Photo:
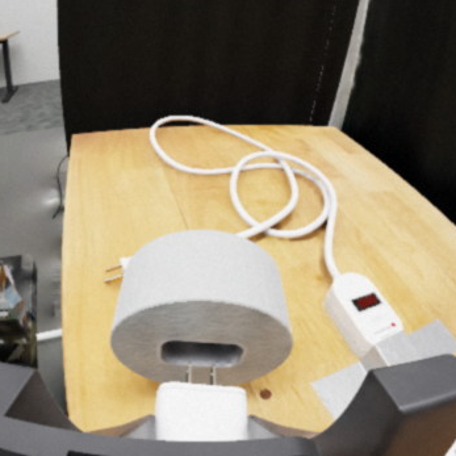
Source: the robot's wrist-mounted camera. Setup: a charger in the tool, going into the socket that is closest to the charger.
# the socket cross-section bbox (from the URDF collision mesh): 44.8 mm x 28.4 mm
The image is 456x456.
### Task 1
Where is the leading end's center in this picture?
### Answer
(201, 365)
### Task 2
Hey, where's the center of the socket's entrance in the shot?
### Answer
(201, 355)
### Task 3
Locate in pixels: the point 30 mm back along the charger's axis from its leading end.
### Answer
(200, 419)
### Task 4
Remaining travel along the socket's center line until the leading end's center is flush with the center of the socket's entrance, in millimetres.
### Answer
10.4 mm
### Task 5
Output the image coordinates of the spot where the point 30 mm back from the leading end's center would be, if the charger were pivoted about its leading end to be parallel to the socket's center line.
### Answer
(200, 419)
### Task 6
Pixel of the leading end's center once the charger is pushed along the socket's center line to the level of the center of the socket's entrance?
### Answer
(201, 348)
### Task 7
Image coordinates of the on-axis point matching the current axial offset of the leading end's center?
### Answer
(201, 371)
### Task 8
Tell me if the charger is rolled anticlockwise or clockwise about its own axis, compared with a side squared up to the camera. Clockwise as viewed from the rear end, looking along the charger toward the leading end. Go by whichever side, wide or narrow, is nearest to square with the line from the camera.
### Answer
clockwise
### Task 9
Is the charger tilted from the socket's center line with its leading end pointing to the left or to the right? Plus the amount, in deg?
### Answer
0°
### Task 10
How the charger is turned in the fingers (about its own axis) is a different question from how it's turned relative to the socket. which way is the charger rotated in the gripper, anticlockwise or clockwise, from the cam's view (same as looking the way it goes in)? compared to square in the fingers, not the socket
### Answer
clockwise
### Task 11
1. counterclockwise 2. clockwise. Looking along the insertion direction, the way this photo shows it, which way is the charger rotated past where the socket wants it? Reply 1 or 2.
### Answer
2
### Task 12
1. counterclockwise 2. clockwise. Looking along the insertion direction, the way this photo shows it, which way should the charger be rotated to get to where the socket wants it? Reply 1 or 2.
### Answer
1
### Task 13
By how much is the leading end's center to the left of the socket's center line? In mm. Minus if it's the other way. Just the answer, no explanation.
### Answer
+0.1
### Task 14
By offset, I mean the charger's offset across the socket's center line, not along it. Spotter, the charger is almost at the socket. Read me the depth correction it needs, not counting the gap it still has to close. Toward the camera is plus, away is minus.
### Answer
-7.8 mm
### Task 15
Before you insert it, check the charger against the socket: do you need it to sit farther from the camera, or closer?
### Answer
Farther
